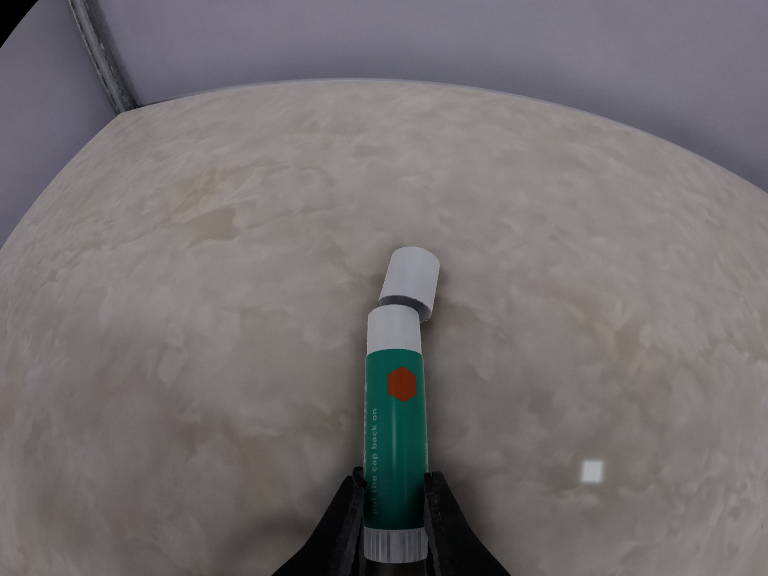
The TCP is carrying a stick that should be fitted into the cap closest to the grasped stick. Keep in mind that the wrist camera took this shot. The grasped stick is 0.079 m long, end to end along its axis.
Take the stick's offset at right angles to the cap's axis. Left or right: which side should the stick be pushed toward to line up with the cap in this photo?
right

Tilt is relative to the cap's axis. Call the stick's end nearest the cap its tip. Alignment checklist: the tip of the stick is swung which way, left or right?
left
